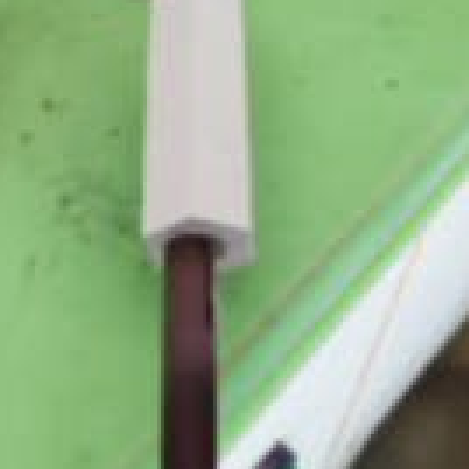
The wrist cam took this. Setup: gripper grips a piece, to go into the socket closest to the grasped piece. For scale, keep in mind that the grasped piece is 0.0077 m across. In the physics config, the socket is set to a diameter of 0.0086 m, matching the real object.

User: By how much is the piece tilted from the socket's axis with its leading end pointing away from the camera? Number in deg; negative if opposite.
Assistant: 4
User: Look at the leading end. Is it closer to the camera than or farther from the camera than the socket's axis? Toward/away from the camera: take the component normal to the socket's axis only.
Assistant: closer
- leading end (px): [188, 249]
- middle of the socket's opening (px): [199, 249]
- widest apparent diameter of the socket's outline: 56 px
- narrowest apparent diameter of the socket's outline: 28 px
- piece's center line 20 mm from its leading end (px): [188, 368]
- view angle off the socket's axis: 59°
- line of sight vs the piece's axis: 55°
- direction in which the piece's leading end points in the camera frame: [-0.01, -0.92, 0.38]
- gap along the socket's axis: 2.3 mm
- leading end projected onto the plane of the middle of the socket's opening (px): [188, 236]
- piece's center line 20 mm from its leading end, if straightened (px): [188, 372]
